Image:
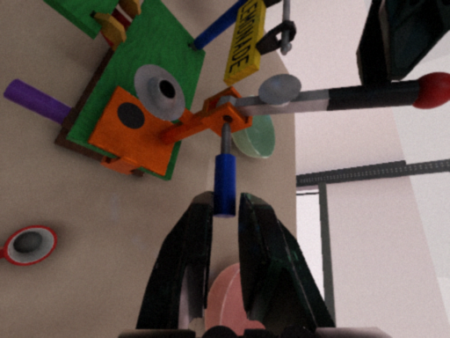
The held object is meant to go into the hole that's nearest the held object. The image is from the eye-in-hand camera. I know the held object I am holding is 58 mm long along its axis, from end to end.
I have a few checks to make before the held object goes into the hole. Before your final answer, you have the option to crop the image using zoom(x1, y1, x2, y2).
zoom(170, 100, 270, 200)
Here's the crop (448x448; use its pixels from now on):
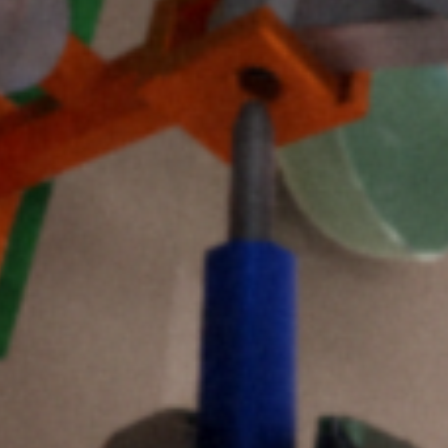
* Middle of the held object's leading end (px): (253, 106)
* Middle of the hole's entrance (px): (257, 84)
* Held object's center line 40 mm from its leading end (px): (246, 372)
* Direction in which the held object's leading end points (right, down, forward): [0.02, -0.92, 0.38]
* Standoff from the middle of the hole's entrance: 5 mm
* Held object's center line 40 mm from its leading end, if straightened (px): (204, 367)
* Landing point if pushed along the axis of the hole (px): (259, 76)

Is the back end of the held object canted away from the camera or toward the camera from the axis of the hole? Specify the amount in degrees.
Away, 0.1°

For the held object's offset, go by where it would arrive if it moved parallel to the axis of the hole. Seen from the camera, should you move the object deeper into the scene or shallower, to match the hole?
Deeper

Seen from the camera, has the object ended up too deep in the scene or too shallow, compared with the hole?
Too shallow

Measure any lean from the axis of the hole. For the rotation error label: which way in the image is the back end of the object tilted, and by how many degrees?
Right, 7.6°

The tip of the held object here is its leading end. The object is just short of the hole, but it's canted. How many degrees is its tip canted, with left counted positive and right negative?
+7.6°

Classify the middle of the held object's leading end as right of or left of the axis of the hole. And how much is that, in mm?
0 mm
